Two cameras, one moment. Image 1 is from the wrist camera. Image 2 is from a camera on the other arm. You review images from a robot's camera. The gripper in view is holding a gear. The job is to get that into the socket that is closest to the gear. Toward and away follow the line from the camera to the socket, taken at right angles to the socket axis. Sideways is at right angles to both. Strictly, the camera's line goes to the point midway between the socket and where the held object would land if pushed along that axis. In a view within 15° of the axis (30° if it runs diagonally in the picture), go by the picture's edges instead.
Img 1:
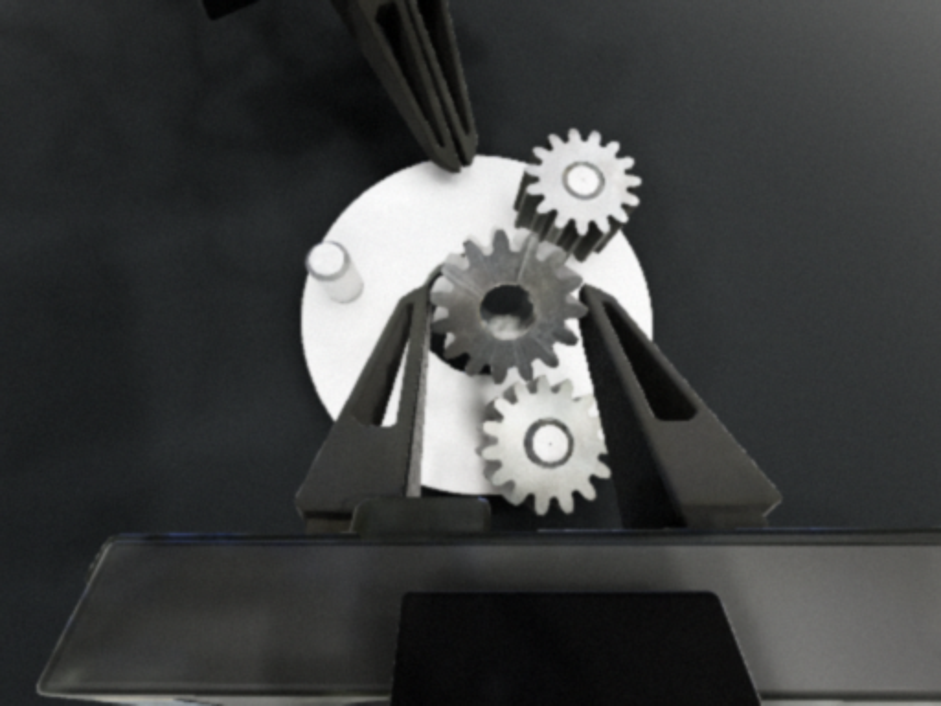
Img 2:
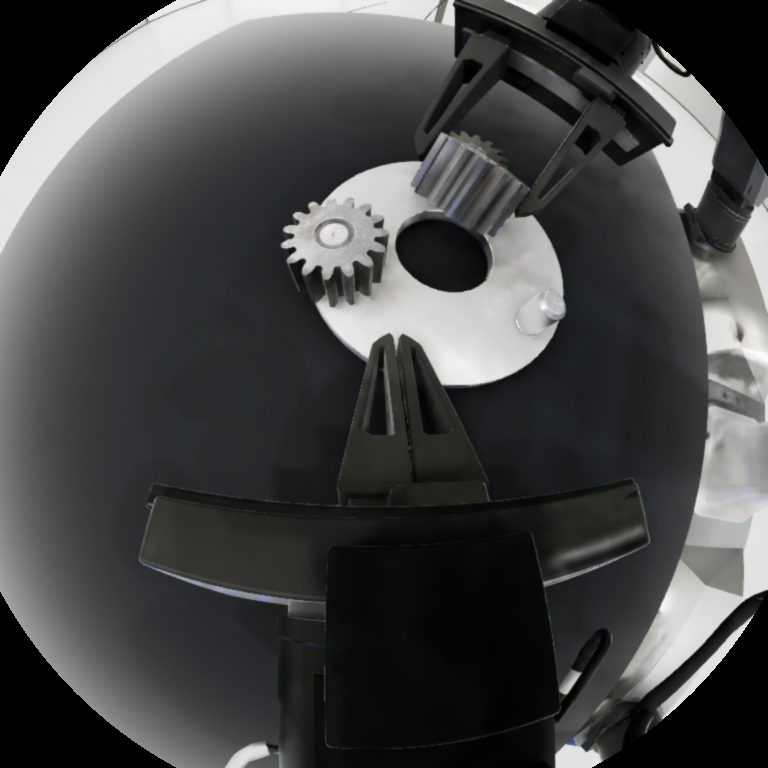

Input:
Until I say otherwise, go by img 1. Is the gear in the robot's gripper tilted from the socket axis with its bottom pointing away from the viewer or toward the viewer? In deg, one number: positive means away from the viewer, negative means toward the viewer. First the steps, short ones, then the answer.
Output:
Bottom at (501, 293)
20 mm back along its center line: (505, 307)
If it were straight, that would be at (511, 268)
The difference has a component of 34.4 px toward the viewer
At about 3.38 px/mm, that's 34.4 / 3.38 = 10.2 mm
Its rear end leans asin(10.2 / 20) = 31° that way, so its bottom points away from the viewer
Answer: 31
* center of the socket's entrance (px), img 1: (481, 310)
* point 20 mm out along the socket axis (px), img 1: (486, 293)
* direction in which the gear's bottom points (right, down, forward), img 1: [0.01, -0.34, 0.94]
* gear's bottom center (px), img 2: (454, 206)
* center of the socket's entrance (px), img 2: (445, 247)
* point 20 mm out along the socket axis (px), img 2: (456, 222)
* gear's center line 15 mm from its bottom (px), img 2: (473, 179)
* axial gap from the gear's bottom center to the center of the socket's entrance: 26.0 mm
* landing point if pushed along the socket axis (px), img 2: (440, 240)
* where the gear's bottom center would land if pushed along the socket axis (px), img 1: (492, 315)
